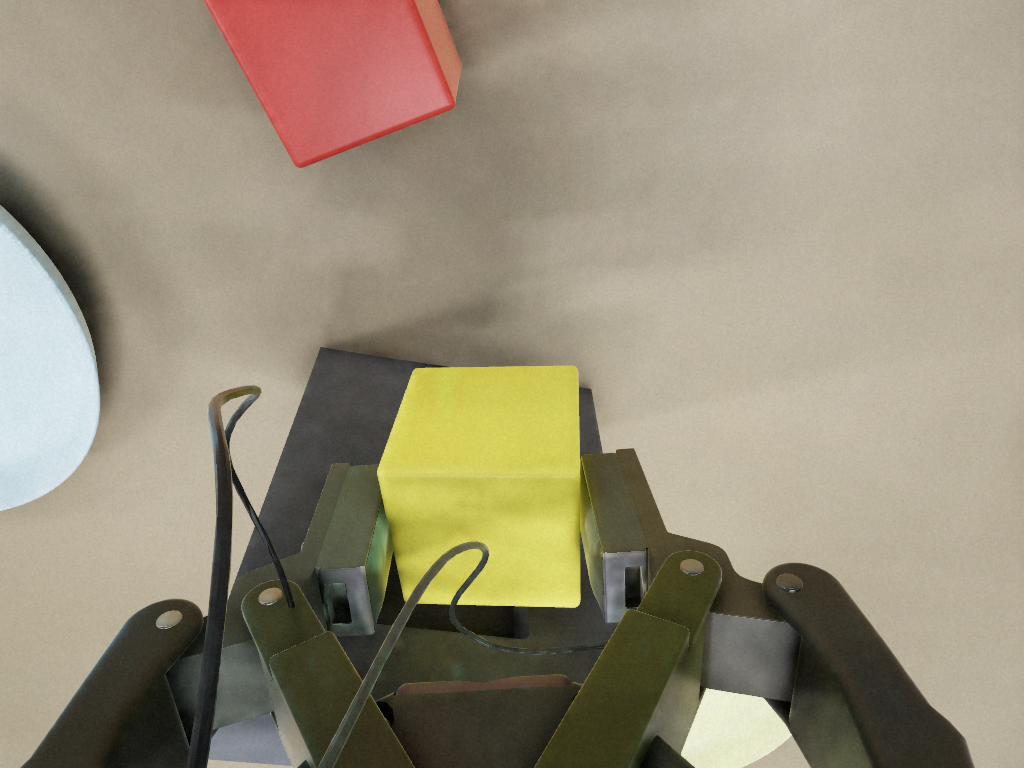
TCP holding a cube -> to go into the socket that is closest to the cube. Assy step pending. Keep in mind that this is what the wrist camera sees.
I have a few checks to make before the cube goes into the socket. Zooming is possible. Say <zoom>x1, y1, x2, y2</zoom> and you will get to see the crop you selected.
<zoom>190, 248, 710, 768</zoom>
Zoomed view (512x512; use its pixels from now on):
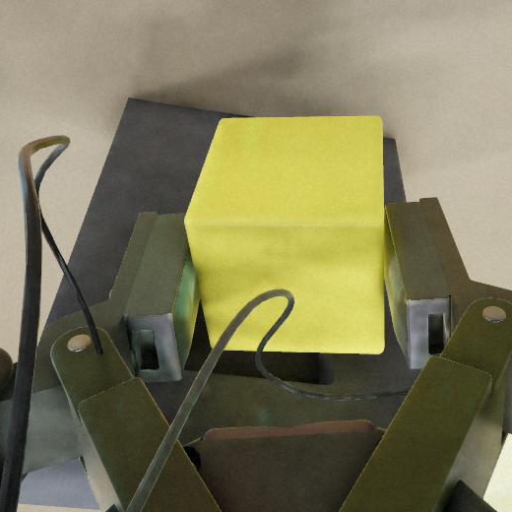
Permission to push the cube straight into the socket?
No. Swing the cube's tail end 15 deg right, pivoting on its leading end. Roll it 5 deg counterclockwise, as seen from its tail end. Shift the cube 16 mm left and 3 mm to the near side. Then slide it straight in.
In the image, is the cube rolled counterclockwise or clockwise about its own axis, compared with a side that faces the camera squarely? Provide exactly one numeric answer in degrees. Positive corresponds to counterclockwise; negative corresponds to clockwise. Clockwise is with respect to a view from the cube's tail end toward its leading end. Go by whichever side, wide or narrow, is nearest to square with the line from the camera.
-9
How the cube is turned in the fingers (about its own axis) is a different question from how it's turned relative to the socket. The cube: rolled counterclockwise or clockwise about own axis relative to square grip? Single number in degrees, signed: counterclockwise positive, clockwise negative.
-6
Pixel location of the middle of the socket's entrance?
[248, 302]
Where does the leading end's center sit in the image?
[303, 291]
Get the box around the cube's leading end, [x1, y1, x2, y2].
[210, 237, 384, 356]
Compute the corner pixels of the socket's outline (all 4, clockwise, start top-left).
[174, 231], [328, 251], [334, 386], [146, 366]
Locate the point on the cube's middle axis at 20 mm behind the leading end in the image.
[299, 242]
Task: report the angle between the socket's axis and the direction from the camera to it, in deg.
40
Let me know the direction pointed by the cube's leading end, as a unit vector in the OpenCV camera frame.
[0.06, 0.83, 0.55]
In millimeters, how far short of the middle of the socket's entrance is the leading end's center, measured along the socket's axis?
8 mm
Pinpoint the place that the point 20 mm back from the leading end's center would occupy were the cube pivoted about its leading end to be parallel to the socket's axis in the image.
[316, 246]
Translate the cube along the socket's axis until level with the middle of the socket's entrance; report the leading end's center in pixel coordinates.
[299, 307]
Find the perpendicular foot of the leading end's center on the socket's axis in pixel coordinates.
[251, 285]
